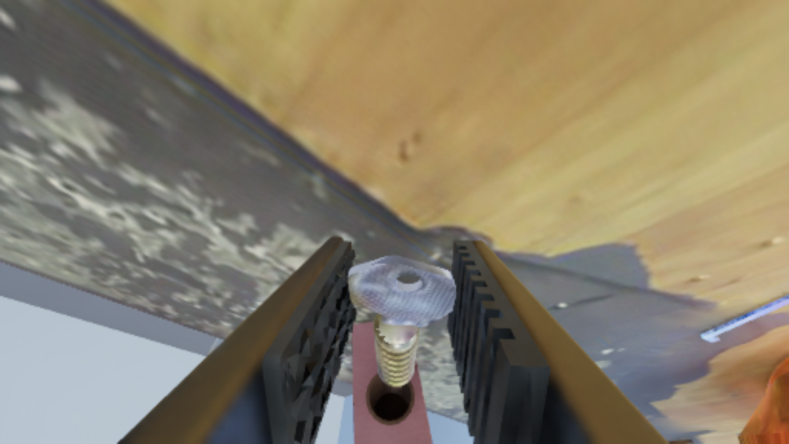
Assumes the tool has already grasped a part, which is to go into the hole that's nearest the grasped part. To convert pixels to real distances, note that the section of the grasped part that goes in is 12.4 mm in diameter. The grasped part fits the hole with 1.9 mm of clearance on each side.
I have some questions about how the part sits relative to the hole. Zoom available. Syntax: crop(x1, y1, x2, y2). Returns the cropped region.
crop(260, 264, 440, 444)
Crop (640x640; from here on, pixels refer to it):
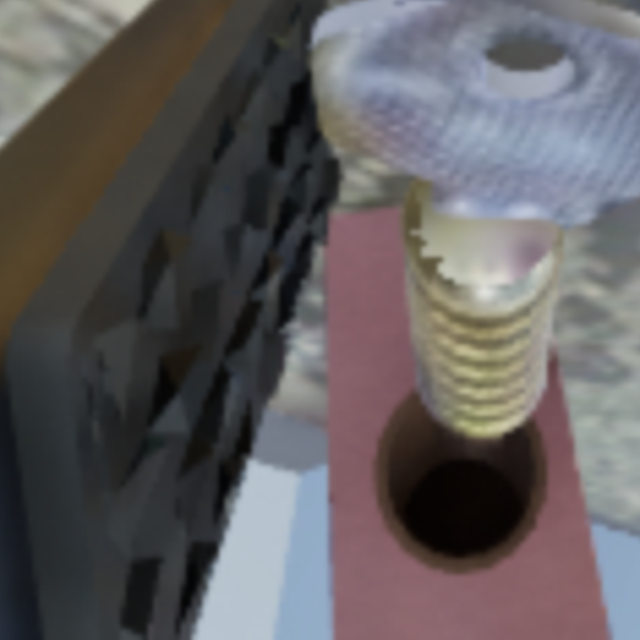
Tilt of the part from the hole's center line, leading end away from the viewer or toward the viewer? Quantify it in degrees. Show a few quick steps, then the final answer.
Leading end at (480, 368)
50 mm back along its center line: (485, 28)
If it were straight, that would be at (478, 32)
The difference has a component of 3.5 px away from the viewer
At about 13.61 px/mm, that's 3.5 / 13.61 = 0.3 mm
Its rear end leans asin(0.3 / 50) = 0° that way
=> 0 degrees
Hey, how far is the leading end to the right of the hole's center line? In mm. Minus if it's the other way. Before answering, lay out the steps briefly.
Leading end at (480, 368), hole at (460, 466)
Gap along the axis ≈ 22.6 mm
Pushed straight in, it lands at (480, 451)
Its miss has a component of 20.5 px to the right
Scale that way ≈ 9.26 px/mm
Offset = 20.5 / 9.26 = 2.2 mm
=> +2.2
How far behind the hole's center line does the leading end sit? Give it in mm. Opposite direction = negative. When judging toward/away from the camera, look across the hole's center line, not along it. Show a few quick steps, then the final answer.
Leading end at (480, 368), hole at (460, 466)
Gap along the axis ≈ 22.6 mm
Pushed straight in, it lands at (480, 451)
Its miss has a component of 14.6 px away from the viewer
Scale that way ≈ 10.5 px/mm
Offset = 14.6 / 10.5 = 1.4 mm
=> +1.4
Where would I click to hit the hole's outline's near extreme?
(462, 558)
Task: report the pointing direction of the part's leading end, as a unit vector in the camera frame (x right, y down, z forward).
[0.00, 0.75, 0.66]
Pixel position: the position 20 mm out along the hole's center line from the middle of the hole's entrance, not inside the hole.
(457, 396)
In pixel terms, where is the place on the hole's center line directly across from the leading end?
(456, 386)
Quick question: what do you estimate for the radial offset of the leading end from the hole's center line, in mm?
2.6 mm
